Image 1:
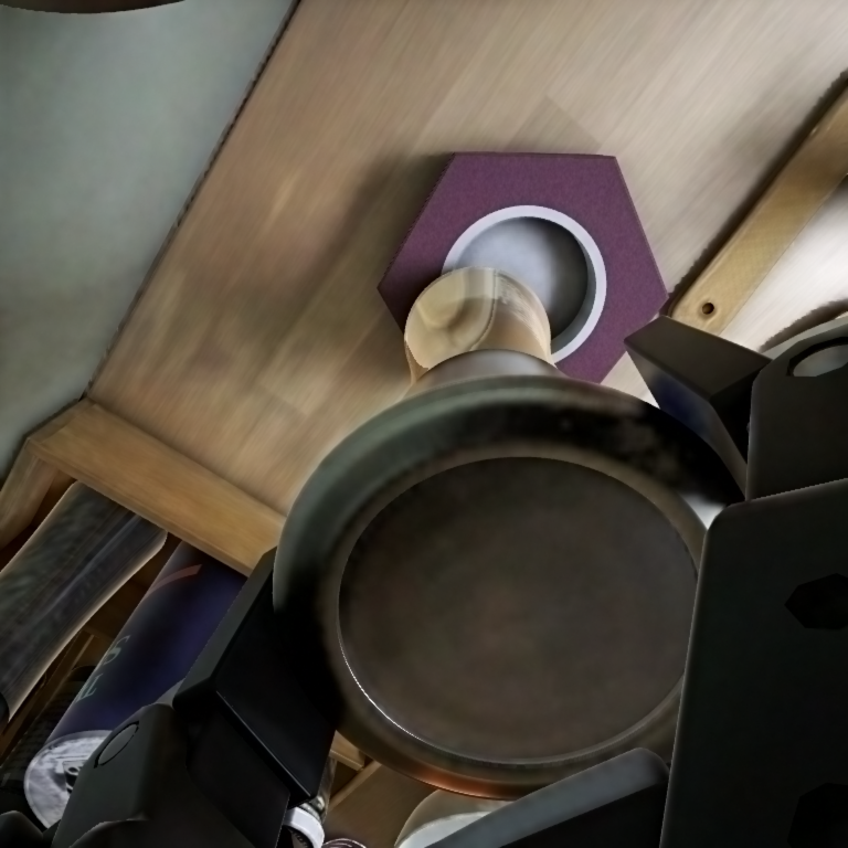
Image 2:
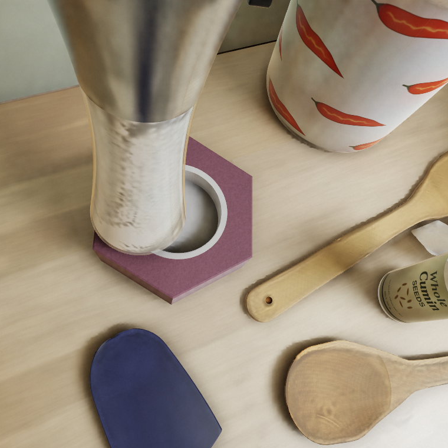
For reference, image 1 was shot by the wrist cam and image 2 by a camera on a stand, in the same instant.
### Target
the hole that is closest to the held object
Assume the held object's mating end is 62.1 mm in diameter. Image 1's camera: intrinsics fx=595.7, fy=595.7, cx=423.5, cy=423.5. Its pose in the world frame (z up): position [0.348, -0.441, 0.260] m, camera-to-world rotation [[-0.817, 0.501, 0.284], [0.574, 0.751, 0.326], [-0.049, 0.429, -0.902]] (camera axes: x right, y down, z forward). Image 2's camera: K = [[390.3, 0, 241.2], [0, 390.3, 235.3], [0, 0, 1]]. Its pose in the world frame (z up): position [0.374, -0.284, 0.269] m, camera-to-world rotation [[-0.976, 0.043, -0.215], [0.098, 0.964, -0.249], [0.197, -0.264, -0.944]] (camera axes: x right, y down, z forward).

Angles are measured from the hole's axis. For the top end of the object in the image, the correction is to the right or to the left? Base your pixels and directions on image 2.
left
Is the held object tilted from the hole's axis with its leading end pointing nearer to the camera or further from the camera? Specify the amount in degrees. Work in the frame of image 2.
5.6° nearer
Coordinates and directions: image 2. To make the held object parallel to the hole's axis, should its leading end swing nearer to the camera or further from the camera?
Further
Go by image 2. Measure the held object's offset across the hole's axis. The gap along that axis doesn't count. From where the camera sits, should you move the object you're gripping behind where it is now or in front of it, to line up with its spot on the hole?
Behind
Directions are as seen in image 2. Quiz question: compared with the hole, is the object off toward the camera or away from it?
Toward it
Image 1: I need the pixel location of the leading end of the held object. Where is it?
[476, 340]
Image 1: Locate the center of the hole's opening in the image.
[521, 293]
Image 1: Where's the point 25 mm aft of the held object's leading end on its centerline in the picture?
[478, 352]
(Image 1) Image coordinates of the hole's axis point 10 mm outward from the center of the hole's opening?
[524, 298]
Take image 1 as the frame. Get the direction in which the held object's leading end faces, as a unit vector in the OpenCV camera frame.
[0.06, -0.33, 0.94]
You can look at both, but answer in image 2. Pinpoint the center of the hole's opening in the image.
[177, 209]
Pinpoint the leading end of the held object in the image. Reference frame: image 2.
[139, 211]
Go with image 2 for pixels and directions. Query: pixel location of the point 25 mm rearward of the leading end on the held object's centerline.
[139, 194]
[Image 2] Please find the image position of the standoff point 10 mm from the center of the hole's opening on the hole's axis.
[178, 205]
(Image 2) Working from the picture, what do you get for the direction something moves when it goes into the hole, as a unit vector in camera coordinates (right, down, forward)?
[-0.20, 0.26, 0.94]
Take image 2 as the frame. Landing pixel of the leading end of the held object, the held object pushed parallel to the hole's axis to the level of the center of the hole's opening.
[140, 216]
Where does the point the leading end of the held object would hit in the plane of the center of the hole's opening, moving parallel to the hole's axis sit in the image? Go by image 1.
[476, 333]
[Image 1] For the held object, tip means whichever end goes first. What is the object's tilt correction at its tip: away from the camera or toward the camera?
The tip needs 6.3° toward the camera.
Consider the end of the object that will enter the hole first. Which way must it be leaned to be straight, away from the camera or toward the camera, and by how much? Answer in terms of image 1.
Toward the camera, 6.3°
